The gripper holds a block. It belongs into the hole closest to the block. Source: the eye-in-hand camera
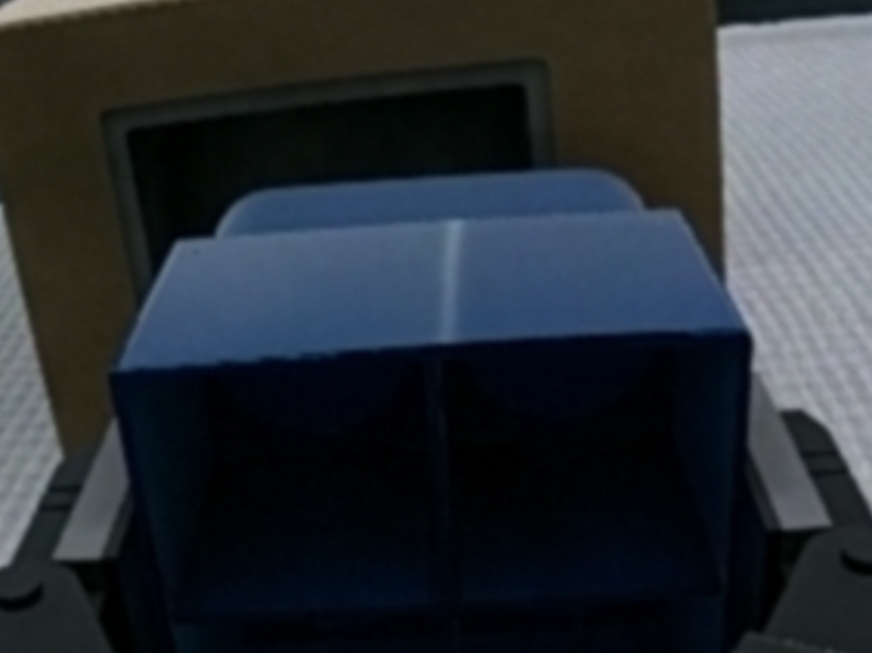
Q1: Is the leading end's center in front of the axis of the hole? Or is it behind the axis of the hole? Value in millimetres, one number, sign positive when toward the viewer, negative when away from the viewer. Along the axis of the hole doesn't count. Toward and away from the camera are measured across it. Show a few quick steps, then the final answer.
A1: Leading end at (440, 374), hole at (348, 291)
Gap along the axis ≈ 28.2 mm
Pushed straight in, it lands at (438, 300)
Its miss has a component of 3.1 px away from the viewer
Scale that way ≈ 5.64 px/mm
Offset = 3.1 / 5.64 = 0.5 mm
Final answer: -0.5
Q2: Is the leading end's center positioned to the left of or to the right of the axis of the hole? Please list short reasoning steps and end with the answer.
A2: Leading end at (440, 374), hole at (348, 291)
Gap along the axis ≈ 28.2 mm
Pushed straight in, it lands at (438, 300)
Its miss has a component of 91.1 px to the right
Scale that way ≈ 6.09 px/mm
Offset = 91.1 / 6.09 = 15.0 mm
Final answer: right
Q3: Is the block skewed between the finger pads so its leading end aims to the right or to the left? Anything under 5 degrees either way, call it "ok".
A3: ok
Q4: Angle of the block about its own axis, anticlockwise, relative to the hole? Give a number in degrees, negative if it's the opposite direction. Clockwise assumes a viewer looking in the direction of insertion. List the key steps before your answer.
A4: Across its leading end, its midline runs from (236, 386) to (645, 362)
Matched to the hole, that would run from (237, 393) to (645, 354)
So it's rolled about 2° clockwise
Final answer: -2
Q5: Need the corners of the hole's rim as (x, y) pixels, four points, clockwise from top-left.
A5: (123, 128), (525, 81), (555, 444), (194, 477)
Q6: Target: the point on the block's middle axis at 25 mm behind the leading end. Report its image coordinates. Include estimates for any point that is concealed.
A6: (442, 459)
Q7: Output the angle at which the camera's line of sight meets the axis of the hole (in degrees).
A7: 22 degrees
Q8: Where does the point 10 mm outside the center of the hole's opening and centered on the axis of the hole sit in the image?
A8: (344, 315)
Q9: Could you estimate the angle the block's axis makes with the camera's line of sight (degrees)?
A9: 26 degrees
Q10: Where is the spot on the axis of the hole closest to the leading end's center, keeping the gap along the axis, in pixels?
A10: (337, 364)
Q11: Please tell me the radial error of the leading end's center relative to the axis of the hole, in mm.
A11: 15.0 mm
